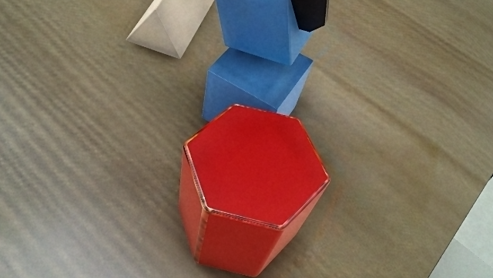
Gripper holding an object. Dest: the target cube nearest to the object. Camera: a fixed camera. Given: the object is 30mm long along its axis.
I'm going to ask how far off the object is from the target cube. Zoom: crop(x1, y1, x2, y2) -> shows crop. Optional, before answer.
crop(170, 0, 390, 220)
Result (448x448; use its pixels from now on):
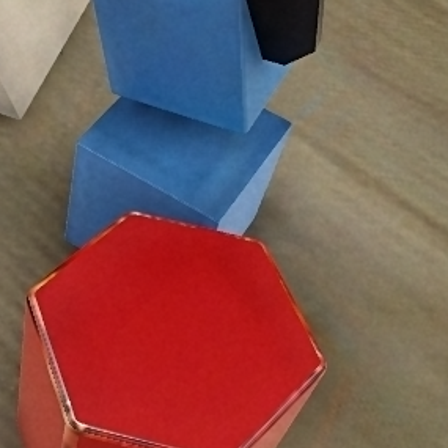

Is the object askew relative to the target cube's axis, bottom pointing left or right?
right

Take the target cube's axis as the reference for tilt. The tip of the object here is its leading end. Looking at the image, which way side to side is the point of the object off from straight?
Right

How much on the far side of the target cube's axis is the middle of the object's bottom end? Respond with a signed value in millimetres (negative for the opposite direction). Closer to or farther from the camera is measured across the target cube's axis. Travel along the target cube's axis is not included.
+10.5

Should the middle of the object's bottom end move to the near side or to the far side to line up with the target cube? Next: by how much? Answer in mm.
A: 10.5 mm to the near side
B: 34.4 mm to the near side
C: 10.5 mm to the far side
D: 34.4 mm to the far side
A

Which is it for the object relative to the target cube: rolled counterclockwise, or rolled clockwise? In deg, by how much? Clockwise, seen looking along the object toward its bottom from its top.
1 deg counterclockwise

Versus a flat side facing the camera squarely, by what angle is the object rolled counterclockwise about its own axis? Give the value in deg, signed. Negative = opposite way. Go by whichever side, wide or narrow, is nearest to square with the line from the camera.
-30

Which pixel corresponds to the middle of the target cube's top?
(188, 131)

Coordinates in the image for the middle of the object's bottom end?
(212, 63)

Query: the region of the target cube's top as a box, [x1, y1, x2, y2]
[74, 52, 294, 223]

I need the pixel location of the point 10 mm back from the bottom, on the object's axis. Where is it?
(209, 18)

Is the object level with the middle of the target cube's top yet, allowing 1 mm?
no

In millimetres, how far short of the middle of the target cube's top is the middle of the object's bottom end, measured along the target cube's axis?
7.7 mm

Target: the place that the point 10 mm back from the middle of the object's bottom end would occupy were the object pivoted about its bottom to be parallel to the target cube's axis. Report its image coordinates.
(224, 18)

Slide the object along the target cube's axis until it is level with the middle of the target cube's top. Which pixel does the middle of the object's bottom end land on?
(203, 94)

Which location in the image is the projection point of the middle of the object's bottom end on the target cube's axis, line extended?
(196, 100)
